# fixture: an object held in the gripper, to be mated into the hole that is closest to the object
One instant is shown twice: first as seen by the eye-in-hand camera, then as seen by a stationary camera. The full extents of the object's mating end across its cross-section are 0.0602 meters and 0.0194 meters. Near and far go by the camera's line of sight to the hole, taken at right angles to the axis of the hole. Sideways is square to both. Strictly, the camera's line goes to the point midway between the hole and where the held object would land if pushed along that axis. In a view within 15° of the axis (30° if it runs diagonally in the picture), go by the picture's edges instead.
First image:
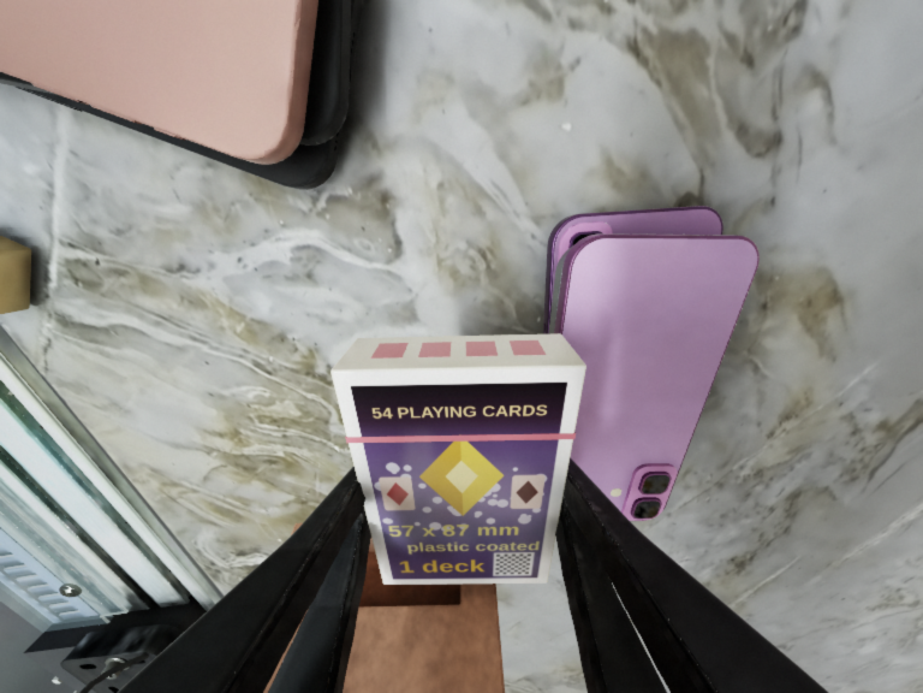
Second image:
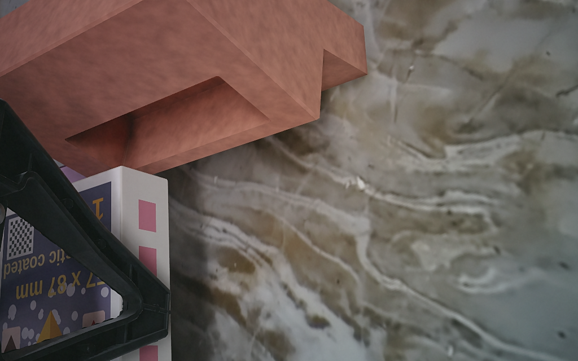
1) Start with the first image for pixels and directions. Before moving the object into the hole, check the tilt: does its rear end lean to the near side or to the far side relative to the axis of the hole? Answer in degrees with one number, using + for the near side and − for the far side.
-13.0
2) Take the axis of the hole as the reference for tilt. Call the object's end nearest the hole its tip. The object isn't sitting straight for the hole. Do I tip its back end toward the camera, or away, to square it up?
Toward
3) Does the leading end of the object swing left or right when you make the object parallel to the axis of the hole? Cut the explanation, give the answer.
Right
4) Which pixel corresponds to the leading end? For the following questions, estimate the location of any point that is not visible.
(464, 556)
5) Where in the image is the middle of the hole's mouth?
(383, 568)
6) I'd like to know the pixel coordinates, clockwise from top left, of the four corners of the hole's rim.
(316, 536), (460, 533), (461, 604), (293, 608)
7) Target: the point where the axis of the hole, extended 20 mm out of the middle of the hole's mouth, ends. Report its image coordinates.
(373, 552)
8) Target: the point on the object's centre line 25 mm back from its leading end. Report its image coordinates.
(463, 514)
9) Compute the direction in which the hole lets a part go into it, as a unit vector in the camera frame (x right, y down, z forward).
[0.02, 0.77, 0.64]
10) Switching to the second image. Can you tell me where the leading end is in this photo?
(80, 193)
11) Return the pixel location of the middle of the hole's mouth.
(163, 130)
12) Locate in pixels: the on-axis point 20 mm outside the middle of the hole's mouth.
(152, 187)
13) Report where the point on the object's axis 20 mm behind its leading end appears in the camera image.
(79, 254)
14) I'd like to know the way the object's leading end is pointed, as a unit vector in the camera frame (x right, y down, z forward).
[-0.08, -0.95, 0.30]
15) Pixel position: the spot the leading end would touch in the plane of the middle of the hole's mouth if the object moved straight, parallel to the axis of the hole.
(89, 158)
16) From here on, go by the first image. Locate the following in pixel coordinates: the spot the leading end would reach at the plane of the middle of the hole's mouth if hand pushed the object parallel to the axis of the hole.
(465, 566)
